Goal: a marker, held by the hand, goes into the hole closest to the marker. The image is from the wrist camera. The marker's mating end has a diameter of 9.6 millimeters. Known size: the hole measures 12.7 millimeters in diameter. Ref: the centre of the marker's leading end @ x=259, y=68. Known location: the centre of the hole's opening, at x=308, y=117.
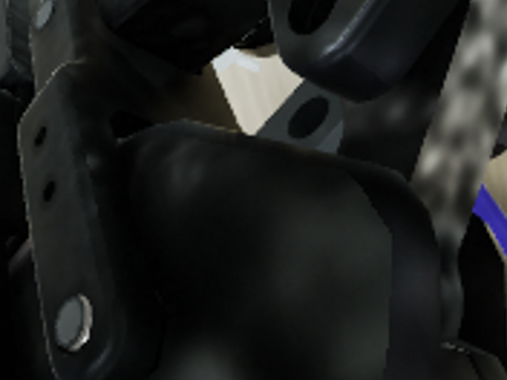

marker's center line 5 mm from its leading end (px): x=243, y=60
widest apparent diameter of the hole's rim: 54 px
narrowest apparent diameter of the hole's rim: 28 px
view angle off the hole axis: 59°
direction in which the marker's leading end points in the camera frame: [0.72, 0.39, 0.58]
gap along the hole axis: 20.2 mm
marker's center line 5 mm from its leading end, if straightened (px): x=245, y=54
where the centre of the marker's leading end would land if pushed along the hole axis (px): x=315, y=121
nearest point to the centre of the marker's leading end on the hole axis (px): x=252, y=65

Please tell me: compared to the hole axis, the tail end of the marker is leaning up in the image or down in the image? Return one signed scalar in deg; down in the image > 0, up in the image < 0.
14

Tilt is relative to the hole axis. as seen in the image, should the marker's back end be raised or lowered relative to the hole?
it should be raised.

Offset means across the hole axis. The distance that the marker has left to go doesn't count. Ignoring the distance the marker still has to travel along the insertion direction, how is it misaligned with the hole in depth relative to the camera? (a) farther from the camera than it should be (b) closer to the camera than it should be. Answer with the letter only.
b

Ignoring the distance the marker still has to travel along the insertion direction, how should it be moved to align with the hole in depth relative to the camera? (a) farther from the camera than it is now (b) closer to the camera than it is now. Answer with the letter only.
a
